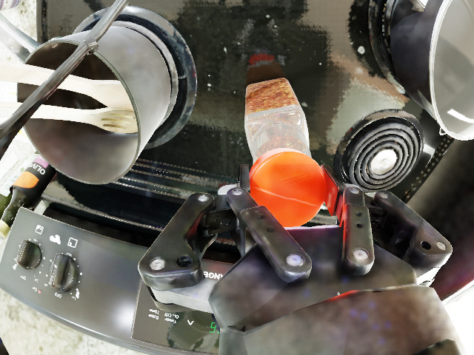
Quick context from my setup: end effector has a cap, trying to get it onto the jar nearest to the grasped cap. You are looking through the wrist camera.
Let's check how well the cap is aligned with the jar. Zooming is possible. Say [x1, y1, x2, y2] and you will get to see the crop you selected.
[210, 110, 360, 260]
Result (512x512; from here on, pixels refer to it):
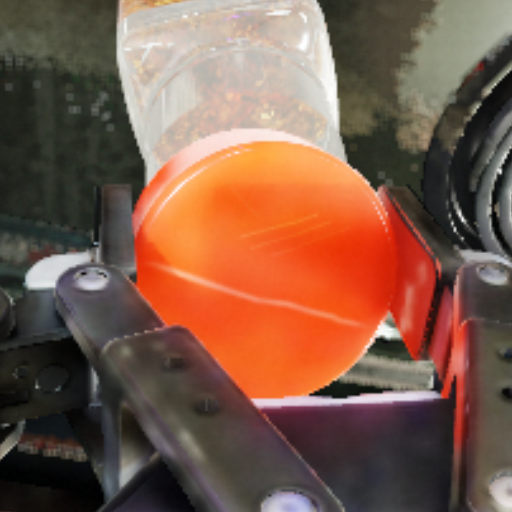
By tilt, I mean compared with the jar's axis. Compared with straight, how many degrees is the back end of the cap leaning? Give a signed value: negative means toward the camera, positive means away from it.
-25.8°
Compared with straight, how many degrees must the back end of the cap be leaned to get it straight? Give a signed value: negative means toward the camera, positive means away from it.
+25.8°
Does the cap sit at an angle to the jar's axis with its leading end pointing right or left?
left
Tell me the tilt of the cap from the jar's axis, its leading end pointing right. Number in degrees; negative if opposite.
-7.5
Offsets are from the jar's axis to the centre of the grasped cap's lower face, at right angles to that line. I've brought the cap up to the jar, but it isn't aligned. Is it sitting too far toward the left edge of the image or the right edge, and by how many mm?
The left edge, 2.0 mm
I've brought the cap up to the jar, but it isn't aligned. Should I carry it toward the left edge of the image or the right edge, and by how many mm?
The right edge, 2.0 mm
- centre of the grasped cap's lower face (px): (250, 252)
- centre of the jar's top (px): (247, 178)
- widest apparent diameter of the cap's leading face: 247 px
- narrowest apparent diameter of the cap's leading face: 232 px
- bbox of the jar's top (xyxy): [146, 92, 346, 253]
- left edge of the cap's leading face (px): (127, 276)
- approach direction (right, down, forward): [0.05, -0.66, 0.75]
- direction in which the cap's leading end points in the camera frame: [0.03, -0.25, 0.97]
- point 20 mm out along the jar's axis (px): (256, 232)
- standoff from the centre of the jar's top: 26.0 mm
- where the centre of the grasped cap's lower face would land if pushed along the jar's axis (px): (239, 181)
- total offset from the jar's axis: 2.0 mm
